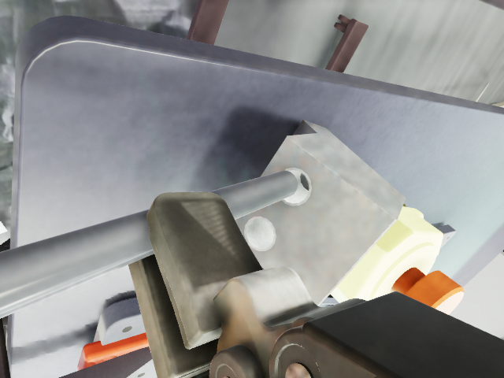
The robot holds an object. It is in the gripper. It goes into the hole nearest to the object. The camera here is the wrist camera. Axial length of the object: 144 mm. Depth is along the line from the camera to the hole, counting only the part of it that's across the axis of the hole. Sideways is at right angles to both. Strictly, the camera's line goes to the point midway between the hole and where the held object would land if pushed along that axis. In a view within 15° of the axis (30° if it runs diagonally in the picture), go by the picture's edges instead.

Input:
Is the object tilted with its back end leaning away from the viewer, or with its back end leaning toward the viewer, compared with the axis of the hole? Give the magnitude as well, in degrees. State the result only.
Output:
Away, 8°
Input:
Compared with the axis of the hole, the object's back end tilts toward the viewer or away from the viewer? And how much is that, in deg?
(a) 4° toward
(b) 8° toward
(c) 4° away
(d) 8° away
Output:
d
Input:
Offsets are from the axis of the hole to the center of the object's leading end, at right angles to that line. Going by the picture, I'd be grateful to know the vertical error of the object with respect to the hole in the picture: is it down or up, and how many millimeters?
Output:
Up, 2.3 mm
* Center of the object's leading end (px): (288, 183)
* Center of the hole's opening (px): (293, 186)
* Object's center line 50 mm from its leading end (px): (208, 212)
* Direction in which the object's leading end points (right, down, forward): [0.56, -0.19, 0.80]
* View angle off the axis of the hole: 22°
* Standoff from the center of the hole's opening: 5.0 mm
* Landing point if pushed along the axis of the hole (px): (292, 181)
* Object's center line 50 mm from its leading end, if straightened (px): (226, 208)
